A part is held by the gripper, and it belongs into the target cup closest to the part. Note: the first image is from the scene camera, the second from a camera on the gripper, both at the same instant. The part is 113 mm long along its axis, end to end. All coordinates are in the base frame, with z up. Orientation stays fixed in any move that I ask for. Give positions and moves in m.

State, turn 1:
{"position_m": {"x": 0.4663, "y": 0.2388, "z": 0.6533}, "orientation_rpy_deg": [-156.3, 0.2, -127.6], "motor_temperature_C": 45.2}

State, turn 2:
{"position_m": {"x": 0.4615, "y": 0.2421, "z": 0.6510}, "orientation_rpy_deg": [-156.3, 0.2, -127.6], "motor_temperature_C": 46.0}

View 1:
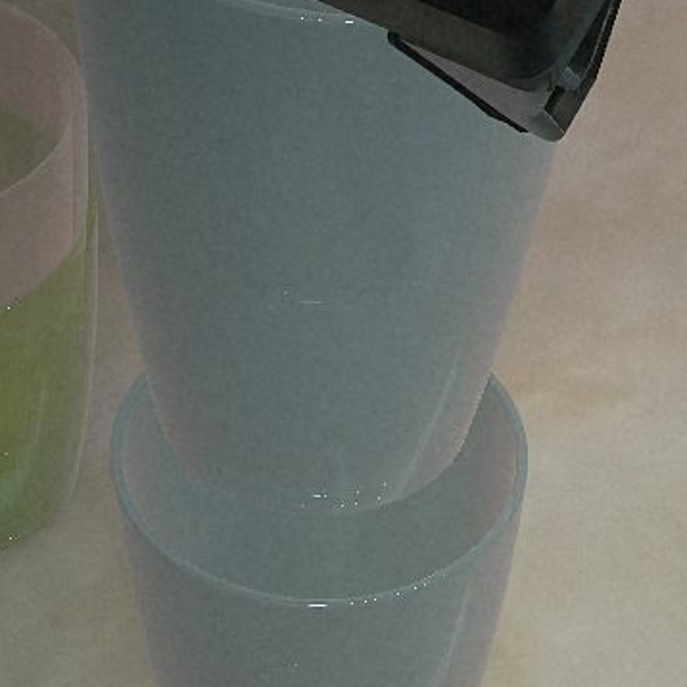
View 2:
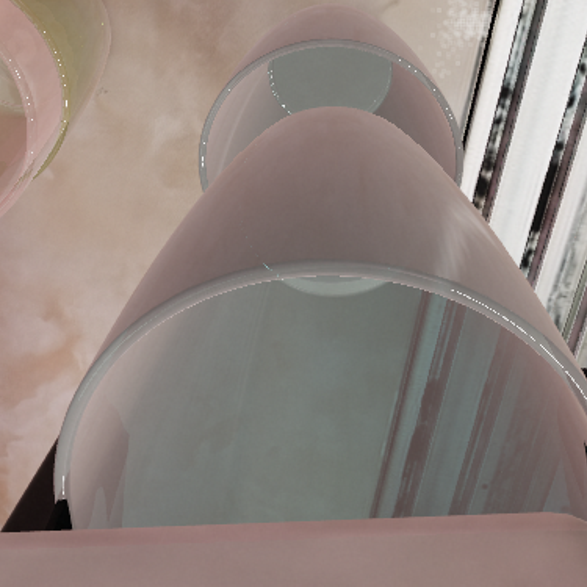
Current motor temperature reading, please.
46.0 C
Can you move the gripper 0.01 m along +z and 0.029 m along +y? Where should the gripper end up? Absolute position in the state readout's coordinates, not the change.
{"x": 0.4615, "y": 0.2711, "z": 0.6610}
